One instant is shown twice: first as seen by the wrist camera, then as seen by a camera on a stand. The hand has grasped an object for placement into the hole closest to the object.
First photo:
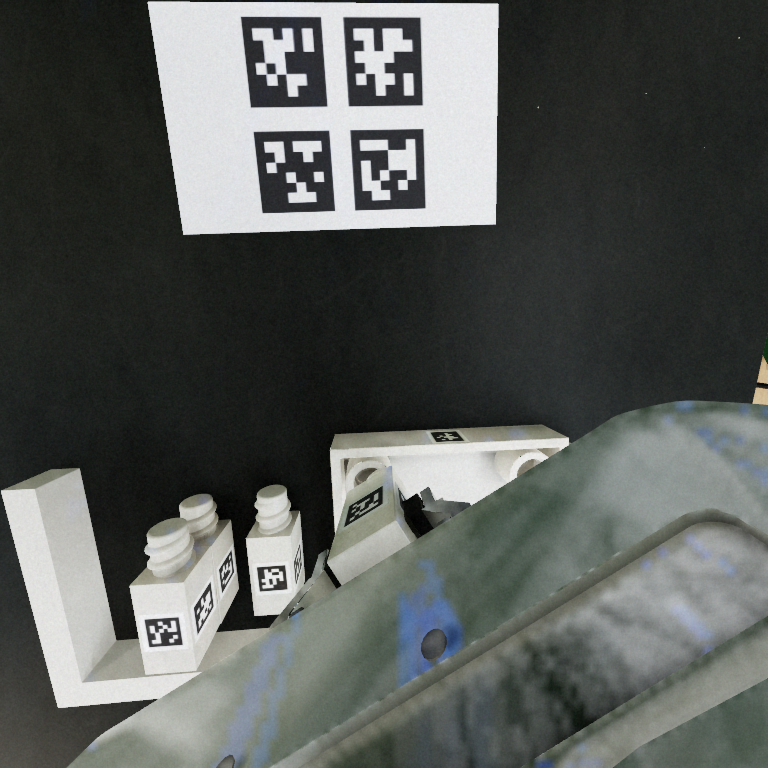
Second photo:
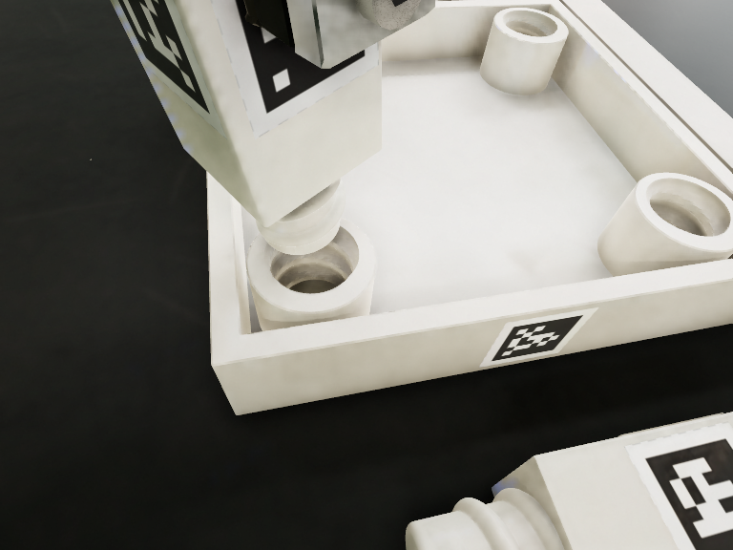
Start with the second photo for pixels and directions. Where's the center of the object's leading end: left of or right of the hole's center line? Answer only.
left
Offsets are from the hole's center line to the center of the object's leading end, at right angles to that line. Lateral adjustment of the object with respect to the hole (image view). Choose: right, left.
Right
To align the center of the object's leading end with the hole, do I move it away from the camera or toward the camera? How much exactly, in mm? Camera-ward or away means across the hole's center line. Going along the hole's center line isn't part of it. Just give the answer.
8 mm toward
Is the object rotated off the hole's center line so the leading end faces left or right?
right
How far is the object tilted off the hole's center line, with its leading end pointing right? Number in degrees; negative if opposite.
6.4
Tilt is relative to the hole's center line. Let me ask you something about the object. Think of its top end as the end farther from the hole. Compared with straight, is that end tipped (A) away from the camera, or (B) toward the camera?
B
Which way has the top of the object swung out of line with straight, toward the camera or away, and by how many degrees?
Toward the camera, 3.9°
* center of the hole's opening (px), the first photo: (371, 483)
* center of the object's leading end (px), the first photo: (383, 482)
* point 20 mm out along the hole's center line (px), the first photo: (371, 500)
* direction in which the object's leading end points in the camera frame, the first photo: [0.00, -0.05, 1.00]
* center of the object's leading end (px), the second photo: (301, 224)
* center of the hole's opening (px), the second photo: (312, 253)
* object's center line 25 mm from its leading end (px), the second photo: (282, 151)
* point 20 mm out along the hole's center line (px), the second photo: (310, 196)
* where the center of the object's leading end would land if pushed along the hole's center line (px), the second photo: (302, 231)
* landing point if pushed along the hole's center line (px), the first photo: (382, 480)
